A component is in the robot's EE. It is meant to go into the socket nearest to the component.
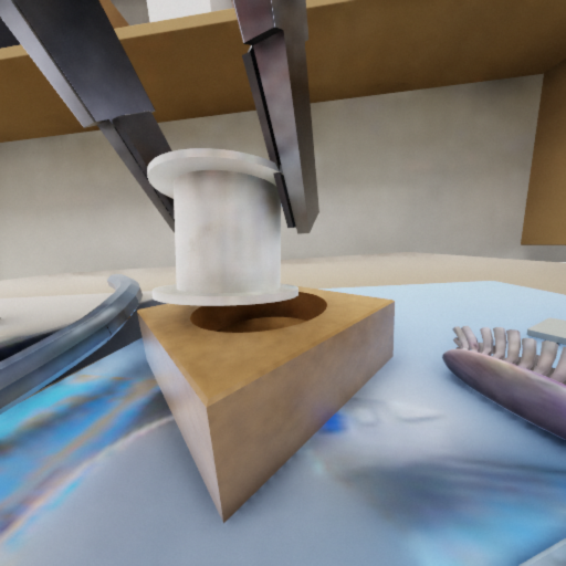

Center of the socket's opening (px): (260, 305)
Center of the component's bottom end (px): (231, 293)
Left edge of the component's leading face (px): (158, 293)
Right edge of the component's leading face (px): (296, 292)
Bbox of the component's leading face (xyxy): [152, 286, 298, 305]
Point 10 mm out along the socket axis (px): (258, 280)
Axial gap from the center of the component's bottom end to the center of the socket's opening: 6.2 mm
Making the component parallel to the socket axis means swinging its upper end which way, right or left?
Left
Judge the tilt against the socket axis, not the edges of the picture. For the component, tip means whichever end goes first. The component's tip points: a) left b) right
a
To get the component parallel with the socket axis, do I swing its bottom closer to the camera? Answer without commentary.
No
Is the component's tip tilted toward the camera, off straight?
Yes.
